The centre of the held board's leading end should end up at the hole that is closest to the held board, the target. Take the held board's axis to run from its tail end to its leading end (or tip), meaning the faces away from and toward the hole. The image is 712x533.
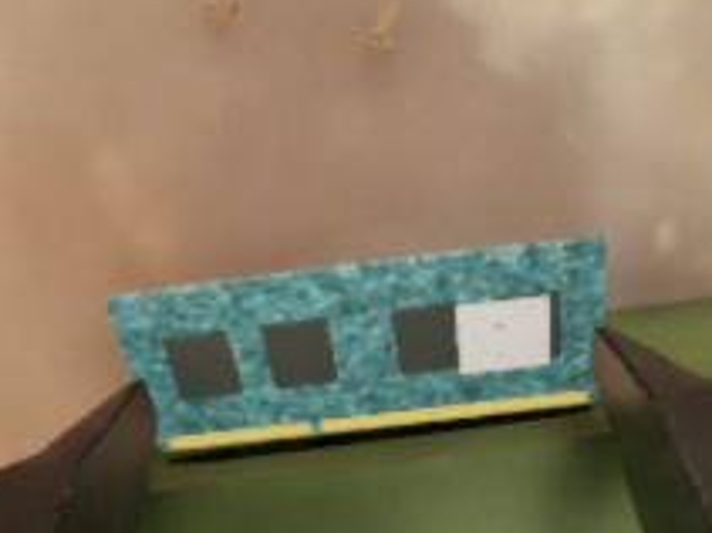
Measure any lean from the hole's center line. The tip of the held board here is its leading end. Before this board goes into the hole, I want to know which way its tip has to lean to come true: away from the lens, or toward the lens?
Toward the lens

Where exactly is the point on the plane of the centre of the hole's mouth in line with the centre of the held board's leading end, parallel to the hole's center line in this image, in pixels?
(379, 435)

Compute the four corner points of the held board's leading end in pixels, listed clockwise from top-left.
(162, 447), (597, 397), (598, 402), (161, 452)

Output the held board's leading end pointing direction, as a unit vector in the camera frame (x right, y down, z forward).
[0.12, 0.71, 0.69]

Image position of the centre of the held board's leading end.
(377, 425)

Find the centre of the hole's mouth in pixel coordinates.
(384, 434)

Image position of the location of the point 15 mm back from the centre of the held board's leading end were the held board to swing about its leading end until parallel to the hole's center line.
(362, 331)

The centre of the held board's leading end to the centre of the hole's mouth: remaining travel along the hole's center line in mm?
1.7 mm
